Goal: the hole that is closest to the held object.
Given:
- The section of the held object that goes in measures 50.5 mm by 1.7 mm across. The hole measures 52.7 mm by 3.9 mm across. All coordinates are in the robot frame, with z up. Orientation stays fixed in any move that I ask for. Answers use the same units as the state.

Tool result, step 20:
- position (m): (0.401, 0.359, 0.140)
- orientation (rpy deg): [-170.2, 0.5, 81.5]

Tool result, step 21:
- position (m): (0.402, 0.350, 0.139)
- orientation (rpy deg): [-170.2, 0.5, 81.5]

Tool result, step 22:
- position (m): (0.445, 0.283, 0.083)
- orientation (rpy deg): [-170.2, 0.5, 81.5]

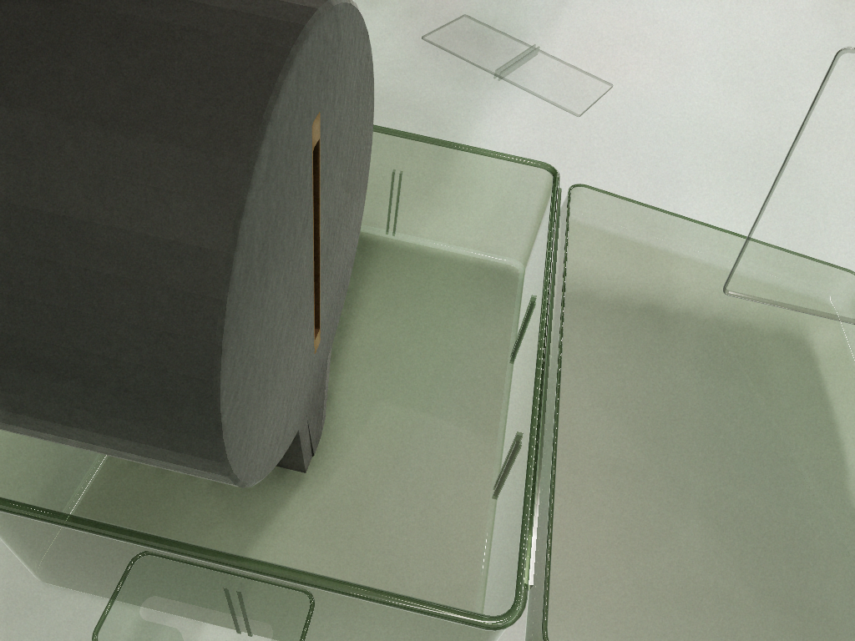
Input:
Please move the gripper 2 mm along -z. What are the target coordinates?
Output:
(0.445, 0.283, 0.081)
